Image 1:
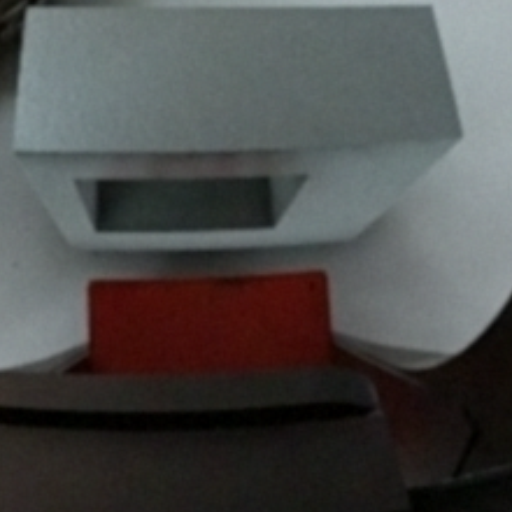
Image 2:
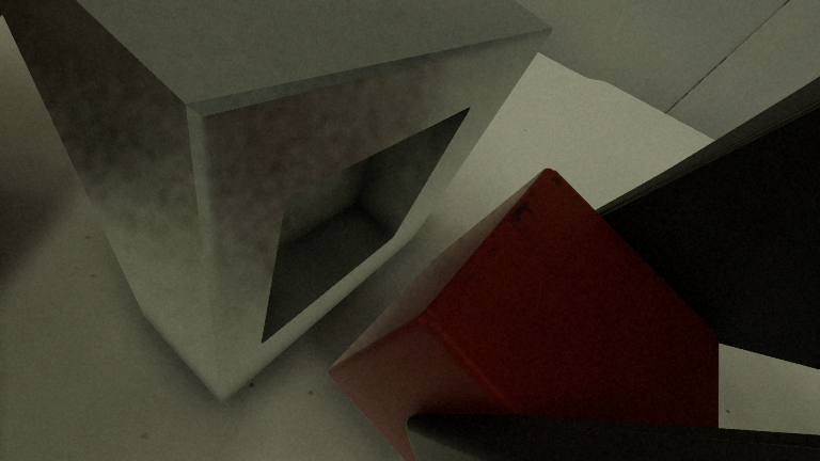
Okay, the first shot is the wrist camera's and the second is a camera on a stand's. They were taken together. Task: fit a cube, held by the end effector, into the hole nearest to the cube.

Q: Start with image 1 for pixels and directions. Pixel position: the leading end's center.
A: [207, 279]

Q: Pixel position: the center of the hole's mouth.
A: [188, 209]

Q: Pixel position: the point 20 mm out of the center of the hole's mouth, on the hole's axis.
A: [191, 287]

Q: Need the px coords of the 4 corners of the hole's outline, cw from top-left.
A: [72, 178], [310, 173], [274, 228], [95, 232]

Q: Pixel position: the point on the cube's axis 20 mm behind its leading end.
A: [211, 360]

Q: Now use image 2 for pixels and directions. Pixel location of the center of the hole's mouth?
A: [365, 226]

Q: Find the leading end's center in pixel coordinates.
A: [432, 272]

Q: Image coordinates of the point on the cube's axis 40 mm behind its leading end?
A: [557, 405]

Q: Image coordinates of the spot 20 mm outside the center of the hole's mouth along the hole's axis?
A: [431, 287]

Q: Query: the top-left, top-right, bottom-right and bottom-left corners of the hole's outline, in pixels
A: [286, 198], [471, 105], [393, 237], [260, 345]

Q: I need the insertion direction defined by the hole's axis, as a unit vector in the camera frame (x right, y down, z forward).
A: [-0.74, -0.66, 0.15]

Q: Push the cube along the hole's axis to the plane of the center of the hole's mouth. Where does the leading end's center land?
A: [375, 220]

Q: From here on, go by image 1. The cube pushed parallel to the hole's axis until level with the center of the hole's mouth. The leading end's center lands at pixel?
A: [204, 209]

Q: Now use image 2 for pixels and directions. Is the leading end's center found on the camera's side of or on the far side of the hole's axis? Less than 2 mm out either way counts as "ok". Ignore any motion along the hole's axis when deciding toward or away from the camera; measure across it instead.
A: far side

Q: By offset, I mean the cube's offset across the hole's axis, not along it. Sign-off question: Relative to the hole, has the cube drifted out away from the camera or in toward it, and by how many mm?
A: Out away from the camera, 2.9 mm

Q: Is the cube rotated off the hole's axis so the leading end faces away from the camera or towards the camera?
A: towards

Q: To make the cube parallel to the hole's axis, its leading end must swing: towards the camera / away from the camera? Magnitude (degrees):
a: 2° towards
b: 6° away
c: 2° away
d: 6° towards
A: b

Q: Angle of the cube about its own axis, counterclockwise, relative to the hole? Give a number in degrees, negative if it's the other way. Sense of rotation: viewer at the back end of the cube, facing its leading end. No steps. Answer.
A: 4

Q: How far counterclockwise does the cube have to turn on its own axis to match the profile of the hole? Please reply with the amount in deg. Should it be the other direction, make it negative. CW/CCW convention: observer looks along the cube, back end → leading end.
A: -4

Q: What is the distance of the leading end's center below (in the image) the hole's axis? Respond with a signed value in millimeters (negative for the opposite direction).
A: -2.7

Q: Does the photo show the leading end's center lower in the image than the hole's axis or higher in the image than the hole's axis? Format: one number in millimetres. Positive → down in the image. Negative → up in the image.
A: -2.7

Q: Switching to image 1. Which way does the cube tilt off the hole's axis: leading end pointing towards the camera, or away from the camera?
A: towards

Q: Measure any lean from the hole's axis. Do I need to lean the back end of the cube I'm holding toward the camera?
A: Yes.
